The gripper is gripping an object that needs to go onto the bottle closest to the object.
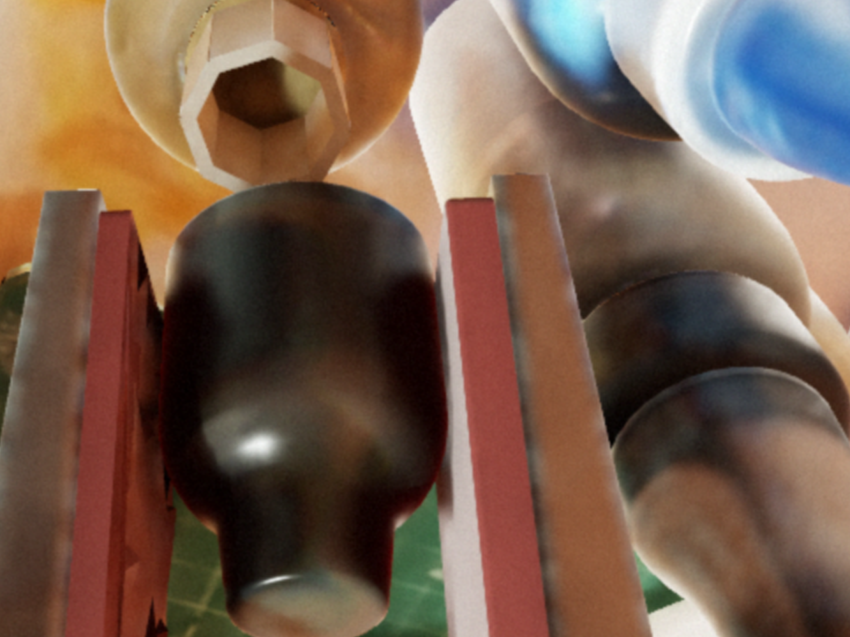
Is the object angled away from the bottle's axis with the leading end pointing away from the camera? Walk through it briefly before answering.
If it were straight, the object would be seen about 28° from end-on
It's seen about 48° from end-on
Its tail end leans 48 - 28 = 20° away from the camera, so its leading end points toward the camera
=> No
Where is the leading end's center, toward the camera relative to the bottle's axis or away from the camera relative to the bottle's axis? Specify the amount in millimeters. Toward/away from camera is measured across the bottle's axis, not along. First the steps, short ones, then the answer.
Leading end at [298, 273], bottle at [265, 124]
Gap along the axis ≈ 20.8 mm
Pushed straight on, it lands at [292, 162]
Its miss has a component of 38.2 px away from the camera
Scale that way ≈ 10.71 px/mm
Offset = 38.2 / 10.71 = 3.6 mm
=> 3.6 mm away
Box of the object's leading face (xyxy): [166, 177, 430, 353]
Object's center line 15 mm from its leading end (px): [304, 444]
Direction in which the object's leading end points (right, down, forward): [-0.02, -0.78, 0.62]
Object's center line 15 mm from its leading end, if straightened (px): [305, 386]
